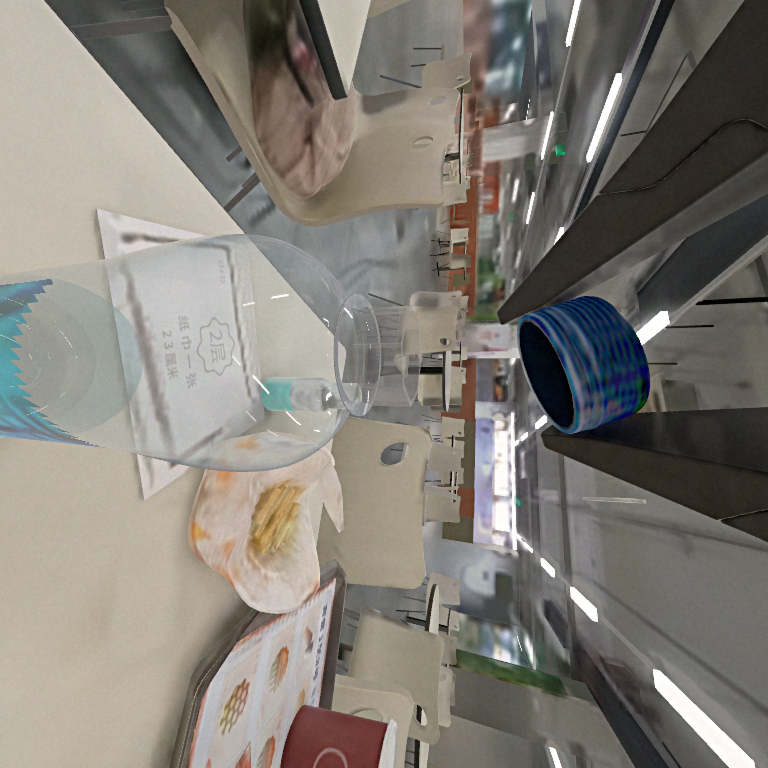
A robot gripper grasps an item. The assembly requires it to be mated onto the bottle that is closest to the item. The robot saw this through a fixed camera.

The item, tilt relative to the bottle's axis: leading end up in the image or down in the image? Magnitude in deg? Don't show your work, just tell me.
20 deg down

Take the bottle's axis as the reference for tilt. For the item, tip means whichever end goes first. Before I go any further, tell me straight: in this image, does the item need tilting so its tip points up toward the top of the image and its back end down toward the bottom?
Yes

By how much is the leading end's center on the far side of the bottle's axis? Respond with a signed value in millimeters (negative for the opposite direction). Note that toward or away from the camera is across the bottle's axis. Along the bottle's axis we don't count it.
7.0

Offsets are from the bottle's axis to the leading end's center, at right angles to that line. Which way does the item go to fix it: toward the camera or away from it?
Toward the camera, 7.0 mm.

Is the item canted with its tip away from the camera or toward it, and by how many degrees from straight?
Tip toward the camera, 6°

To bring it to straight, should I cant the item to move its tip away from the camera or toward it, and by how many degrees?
Tip away from the camera, 6°
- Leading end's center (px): (541, 374)
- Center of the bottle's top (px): (412, 355)
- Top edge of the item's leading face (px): (521, 316)
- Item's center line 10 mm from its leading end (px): (582, 361)
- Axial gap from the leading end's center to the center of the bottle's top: 33.0 mm
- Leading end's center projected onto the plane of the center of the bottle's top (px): (417, 373)
